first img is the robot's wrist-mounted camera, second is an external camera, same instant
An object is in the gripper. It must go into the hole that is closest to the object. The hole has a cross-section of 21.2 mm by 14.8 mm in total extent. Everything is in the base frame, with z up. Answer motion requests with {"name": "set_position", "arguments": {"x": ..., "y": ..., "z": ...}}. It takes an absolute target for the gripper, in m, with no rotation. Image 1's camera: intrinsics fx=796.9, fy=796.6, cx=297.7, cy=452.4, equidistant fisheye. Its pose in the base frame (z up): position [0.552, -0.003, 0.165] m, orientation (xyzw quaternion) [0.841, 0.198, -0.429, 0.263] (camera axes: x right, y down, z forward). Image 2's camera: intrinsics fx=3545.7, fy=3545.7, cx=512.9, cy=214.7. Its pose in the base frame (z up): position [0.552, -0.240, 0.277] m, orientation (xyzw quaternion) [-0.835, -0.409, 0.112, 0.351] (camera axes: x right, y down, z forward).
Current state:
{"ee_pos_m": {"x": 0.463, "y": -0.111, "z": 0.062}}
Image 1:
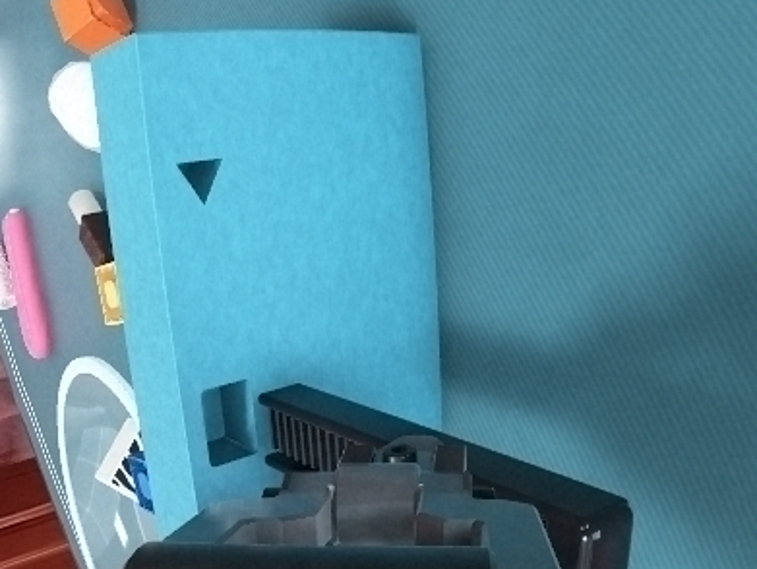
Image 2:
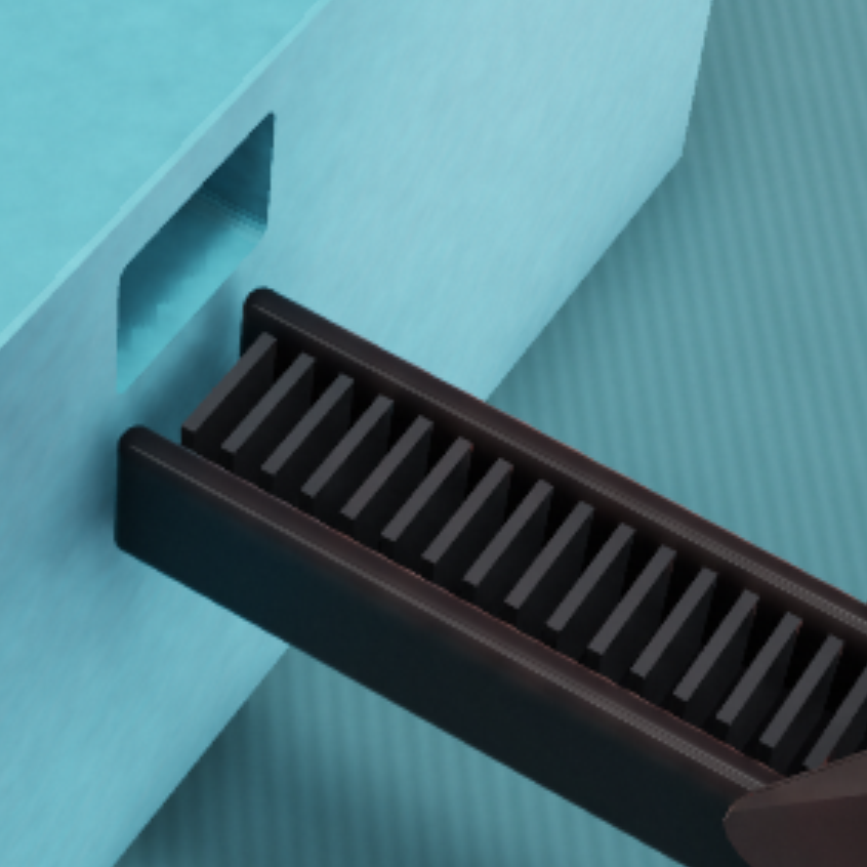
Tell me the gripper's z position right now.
0.062
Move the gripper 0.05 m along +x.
{"name": "set_position", "arguments": {"x": 0.513, "y": -0.111, "z": 0.062}}
